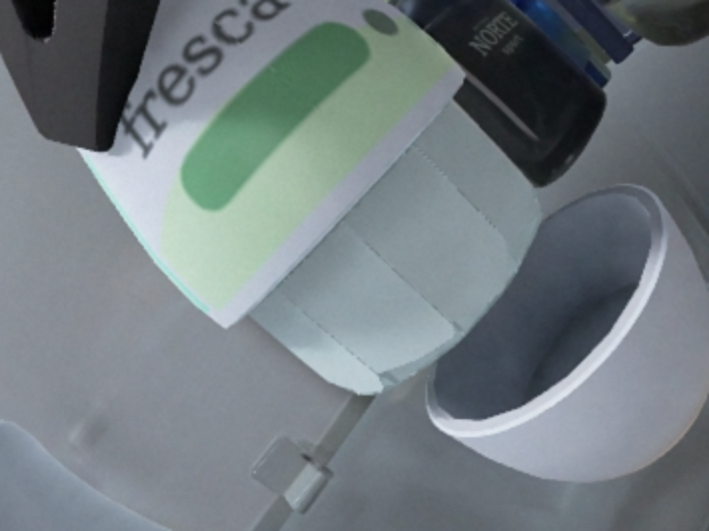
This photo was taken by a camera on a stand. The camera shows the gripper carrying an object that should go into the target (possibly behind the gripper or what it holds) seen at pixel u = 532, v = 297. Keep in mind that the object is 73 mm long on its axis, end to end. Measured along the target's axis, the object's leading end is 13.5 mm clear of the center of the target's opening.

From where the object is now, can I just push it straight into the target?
No. Tilt the object's tail end 2° toward the bottom of the picture and 3° further from the camera, pivoting on its leading end. Move the object 10 mm toward the top of the picture and 3 mm nearer to the camera. Then slide it straight in.
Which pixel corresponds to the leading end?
[433, 285]
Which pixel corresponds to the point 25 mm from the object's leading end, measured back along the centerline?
[323, 180]
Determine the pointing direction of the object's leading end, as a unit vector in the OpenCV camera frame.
[0.71, 0.67, 0.23]
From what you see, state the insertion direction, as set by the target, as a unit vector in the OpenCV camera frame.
[0.74, 0.65, 0.19]
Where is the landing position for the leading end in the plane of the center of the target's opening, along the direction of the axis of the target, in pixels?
[489, 334]
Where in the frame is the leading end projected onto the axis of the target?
[476, 245]
